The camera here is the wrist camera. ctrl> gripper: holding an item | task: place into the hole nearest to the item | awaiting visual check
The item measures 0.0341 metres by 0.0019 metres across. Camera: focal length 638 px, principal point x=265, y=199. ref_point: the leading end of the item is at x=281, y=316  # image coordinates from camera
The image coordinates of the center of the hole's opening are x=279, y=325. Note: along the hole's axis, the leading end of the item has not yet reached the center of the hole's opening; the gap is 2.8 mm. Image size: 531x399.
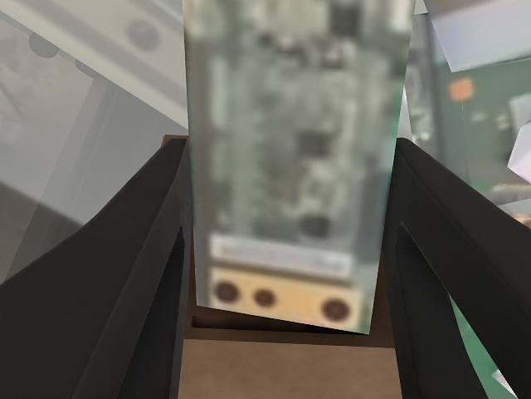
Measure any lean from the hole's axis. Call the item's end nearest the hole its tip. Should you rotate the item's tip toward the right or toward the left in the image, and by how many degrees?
Toward the left, 2°

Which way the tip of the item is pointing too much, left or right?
It points too much to the right.

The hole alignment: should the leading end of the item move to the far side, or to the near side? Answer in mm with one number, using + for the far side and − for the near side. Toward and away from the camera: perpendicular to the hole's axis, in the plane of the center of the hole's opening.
0

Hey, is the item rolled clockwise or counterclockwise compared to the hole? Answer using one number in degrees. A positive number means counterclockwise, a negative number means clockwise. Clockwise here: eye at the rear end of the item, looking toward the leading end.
-12

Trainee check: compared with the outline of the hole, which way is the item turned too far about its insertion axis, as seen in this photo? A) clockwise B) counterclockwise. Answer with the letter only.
A

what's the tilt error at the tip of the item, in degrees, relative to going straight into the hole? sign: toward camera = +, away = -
+10°

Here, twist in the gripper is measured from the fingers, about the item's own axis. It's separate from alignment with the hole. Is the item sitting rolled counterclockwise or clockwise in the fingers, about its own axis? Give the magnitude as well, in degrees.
Clockwise, 14°
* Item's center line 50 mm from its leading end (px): x=292, y=70
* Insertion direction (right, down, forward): [-0.03, 0.75, 0.66]
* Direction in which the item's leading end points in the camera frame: [-0.02, 0.85, 0.52]
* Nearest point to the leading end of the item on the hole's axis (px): x=280, y=316
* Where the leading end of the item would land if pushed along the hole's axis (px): x=280, y=325
